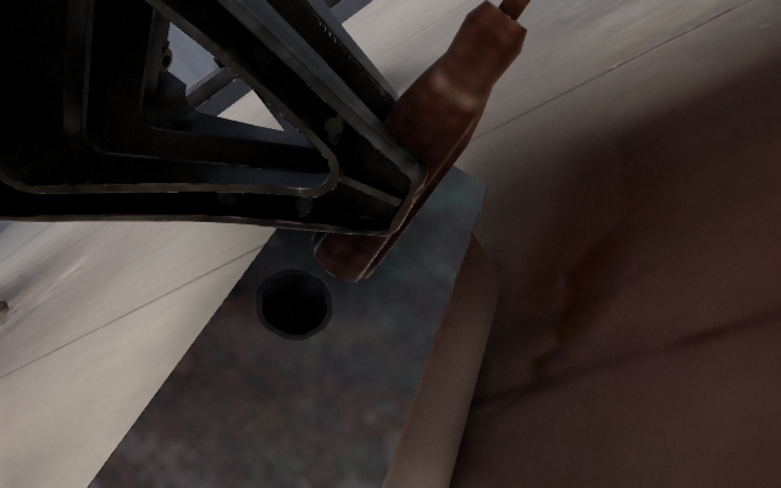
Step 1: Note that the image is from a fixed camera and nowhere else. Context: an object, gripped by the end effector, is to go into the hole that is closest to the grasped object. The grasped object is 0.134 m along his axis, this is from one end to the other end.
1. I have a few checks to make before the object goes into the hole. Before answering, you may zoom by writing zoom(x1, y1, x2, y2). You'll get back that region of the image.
zoom(140, 20, 480, 360)
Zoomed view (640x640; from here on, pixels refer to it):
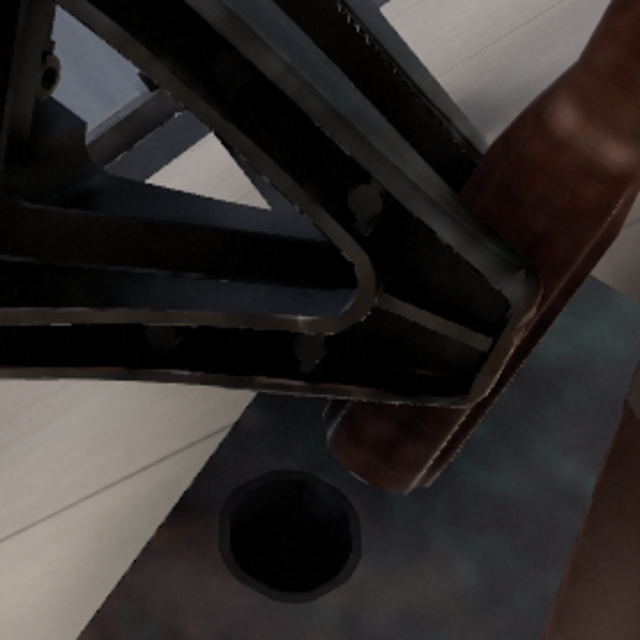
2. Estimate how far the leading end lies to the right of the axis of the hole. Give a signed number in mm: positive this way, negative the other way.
4.2
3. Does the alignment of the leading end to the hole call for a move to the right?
no
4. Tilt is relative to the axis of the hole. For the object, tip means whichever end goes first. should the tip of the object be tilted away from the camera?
yes
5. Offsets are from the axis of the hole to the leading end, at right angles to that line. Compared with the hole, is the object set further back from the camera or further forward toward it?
Further back
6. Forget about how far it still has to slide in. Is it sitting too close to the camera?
No
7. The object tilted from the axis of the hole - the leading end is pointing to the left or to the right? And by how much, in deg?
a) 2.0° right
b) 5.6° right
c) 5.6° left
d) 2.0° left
c
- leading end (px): (371, 457)
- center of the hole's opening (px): (292, 533)
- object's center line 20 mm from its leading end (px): (464, 322)
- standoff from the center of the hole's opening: 15.6 mm
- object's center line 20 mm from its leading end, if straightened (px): (428, 352)
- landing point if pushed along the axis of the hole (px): (338, 518)
